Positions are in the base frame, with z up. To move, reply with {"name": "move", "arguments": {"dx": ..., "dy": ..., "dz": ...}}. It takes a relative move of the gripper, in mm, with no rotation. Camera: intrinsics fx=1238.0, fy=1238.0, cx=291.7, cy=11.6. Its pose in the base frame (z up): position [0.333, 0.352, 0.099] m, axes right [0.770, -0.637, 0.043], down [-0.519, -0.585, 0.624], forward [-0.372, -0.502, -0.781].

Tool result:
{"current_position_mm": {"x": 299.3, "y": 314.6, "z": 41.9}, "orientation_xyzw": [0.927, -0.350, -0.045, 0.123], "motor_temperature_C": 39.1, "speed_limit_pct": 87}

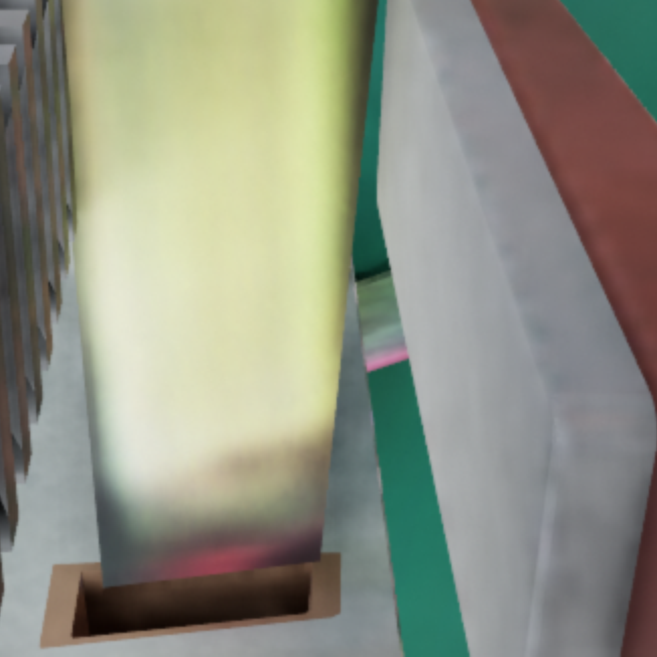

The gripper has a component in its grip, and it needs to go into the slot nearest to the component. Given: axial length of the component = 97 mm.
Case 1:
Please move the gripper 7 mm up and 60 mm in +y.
{"name": "move", "arguments": {"dx": 0.0, "dy": 60.0, "dz": 7.0}}
